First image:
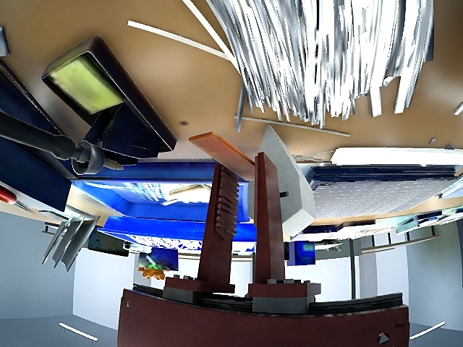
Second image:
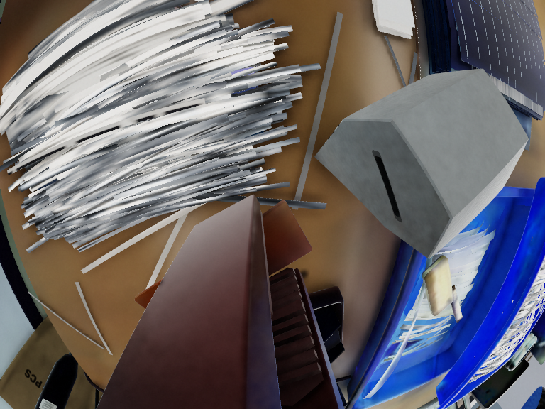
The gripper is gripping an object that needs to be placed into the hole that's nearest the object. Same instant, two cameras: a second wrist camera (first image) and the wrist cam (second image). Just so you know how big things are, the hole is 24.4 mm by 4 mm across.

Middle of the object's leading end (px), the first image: (259, 178)
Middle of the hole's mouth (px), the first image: (272, 196)
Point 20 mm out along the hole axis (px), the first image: (262, 189)
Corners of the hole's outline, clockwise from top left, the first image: (259, 196), (285, 191), (286, 196), (259, 201)
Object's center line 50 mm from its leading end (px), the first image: (217, 148)
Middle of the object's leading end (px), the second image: (300, 226)
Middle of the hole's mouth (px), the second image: (388, 188)
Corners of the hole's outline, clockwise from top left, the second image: (373, 155), (380, 157), (400, 218), (394, 214)
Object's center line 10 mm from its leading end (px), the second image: (273, 242)
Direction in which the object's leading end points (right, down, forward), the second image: [0.85, -0.52, -0.01]
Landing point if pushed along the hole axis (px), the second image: (379, 176)
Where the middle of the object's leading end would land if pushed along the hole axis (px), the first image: (276, 191)
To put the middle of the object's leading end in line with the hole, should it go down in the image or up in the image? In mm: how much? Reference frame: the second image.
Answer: Down, 5 mm
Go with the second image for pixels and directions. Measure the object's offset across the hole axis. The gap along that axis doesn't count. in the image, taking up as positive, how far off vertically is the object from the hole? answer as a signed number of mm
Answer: +5 mm
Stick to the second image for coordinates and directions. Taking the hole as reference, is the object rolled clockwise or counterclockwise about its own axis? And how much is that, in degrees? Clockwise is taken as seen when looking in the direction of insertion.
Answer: Clockwise, 9°
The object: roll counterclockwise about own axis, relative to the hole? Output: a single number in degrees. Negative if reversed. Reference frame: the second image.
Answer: -9
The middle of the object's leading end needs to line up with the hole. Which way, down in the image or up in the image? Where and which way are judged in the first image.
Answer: Down
